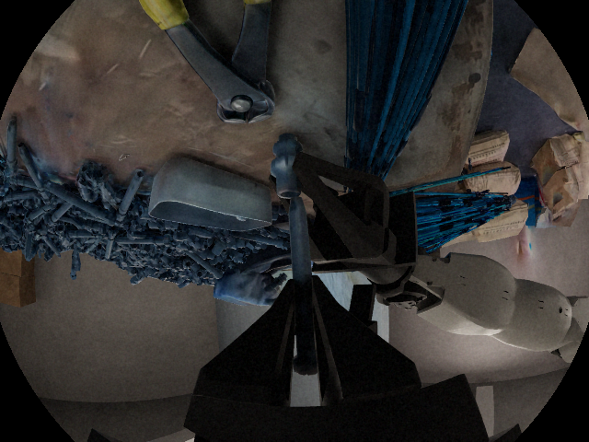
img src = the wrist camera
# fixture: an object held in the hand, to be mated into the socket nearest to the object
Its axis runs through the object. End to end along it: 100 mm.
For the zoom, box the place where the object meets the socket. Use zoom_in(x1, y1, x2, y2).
zoom_in(250, 170, 360, 280)
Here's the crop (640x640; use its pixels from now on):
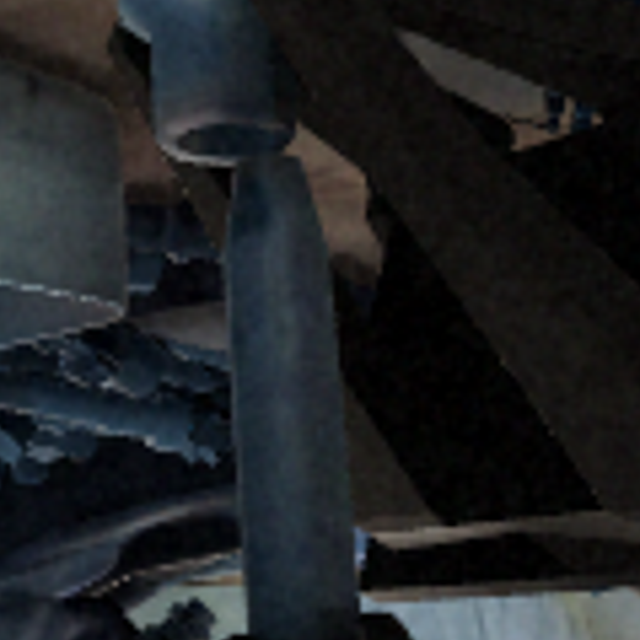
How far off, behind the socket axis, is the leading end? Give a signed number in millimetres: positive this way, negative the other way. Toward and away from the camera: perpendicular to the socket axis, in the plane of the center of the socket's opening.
-6
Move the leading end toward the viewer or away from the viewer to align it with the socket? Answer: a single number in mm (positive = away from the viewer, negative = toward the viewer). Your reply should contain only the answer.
6
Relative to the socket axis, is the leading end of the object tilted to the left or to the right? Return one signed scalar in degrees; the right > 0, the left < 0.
-2
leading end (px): (268, 165)
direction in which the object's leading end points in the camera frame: [-0.07, -0.97, 0.25]
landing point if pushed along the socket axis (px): (265, 118)
